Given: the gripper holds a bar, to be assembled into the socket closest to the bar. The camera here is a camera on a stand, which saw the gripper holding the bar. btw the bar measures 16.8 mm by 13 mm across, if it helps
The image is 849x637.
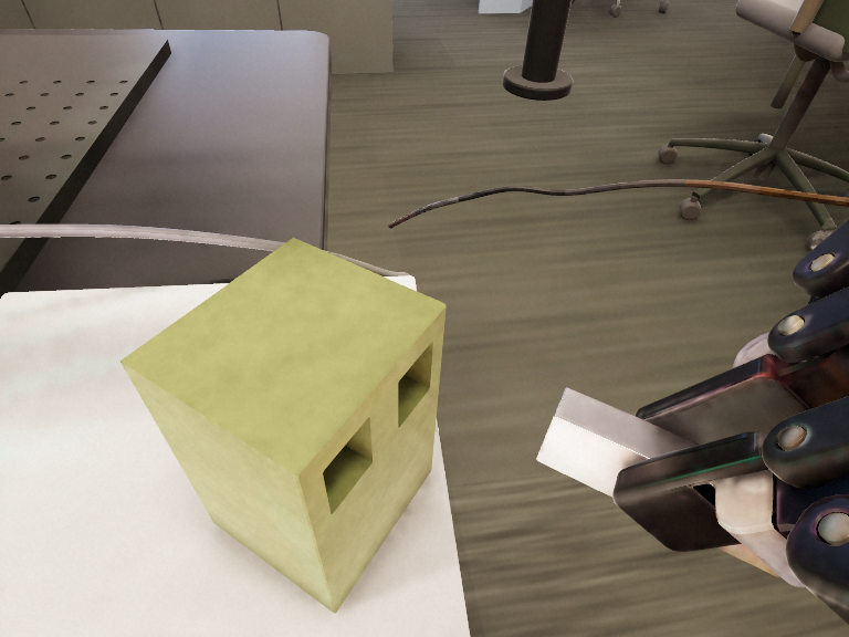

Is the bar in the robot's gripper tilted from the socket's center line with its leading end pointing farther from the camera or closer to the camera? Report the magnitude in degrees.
closer, 3 degrees
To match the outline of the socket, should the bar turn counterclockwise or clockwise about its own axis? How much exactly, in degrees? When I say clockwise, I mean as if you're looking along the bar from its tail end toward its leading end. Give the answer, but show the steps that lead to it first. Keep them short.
Across its leading end, its midline runs from [541, 444] to [560, 400]
Matched to the socket, that would run from [543, 440] to [558, 404]
So it's rolled about 11° clockwise
Answer: counterclockwise, 11 degrees
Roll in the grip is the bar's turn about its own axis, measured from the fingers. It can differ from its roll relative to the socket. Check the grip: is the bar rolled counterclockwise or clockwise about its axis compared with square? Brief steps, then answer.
Across its leading end, its midline runs from [541, 444] to [560, 400]
Square in the fingers, that would run from [542, 440] to [558, 404]
So it's rolled about 11° clockwise
Answer: clockwise
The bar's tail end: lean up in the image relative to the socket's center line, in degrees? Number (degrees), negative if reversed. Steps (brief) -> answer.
Leading end at [550, 423]
20 mm back along its center line: [627, 458]
If it were straight, that would be at [626, 460]
The difference has a component of 2.3 px up in the image
At about 4.07 px/mm, that's 2.3 / 4.07 = 0.6 mm
Its tail end leans asin(0.6 / 20) = 2° that way, so its leading end points down in the image
Answer: 2
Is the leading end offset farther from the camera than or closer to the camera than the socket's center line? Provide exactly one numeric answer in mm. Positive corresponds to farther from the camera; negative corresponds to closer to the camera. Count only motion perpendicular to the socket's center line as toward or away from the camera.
7.2
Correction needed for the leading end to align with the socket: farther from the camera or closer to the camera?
closer
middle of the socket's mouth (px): [415, 385]
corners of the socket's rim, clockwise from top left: [433, 340], [430, 388], [398, 429], [398, 381]
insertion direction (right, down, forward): [-0.85, -0.39, 0.35]
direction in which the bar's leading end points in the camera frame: [-0.88, -0.38, 0.30]
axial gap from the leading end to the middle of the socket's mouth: 35.1 mm
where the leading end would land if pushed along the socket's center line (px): [433, 366]
